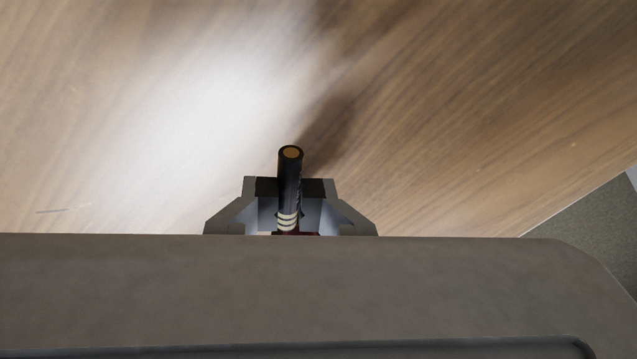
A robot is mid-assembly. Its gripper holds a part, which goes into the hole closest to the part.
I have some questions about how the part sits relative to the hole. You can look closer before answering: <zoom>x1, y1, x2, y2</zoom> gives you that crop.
<zoom>210, 160, 340, 290</zoom>
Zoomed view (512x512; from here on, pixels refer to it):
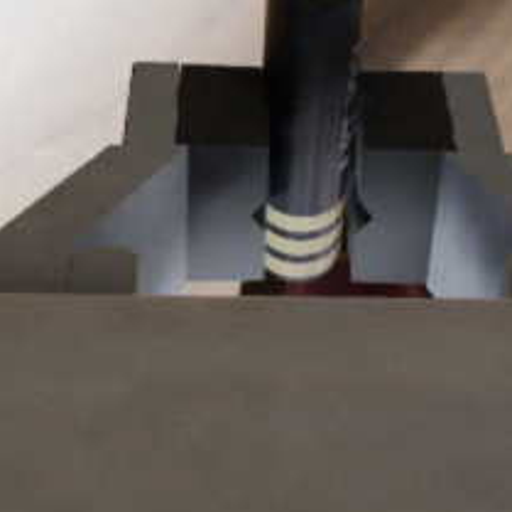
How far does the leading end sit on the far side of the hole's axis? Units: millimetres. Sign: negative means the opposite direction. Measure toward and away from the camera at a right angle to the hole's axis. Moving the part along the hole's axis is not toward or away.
-5
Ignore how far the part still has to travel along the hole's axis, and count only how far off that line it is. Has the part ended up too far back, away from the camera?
No
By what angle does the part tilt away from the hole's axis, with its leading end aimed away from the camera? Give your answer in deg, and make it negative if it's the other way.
10
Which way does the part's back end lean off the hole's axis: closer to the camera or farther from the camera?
Closer
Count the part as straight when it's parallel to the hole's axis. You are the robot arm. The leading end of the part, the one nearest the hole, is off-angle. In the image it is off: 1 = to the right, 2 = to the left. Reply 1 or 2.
1
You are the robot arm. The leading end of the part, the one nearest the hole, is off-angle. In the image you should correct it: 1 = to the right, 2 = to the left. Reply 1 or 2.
2
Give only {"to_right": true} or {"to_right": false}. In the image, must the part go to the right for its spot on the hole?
{"to_right": true}
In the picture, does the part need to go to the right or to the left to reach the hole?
It needs to go to the right.
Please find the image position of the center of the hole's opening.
[355, 300]
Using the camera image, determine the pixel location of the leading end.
[295, 254]
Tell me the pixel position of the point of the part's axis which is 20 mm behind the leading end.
[305, 139]
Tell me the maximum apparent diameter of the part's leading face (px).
85
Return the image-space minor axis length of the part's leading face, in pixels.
66
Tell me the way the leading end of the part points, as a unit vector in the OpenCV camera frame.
[-0.11, 0.71, 0.69]
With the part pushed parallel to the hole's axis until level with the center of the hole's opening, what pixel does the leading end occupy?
[286, 316]
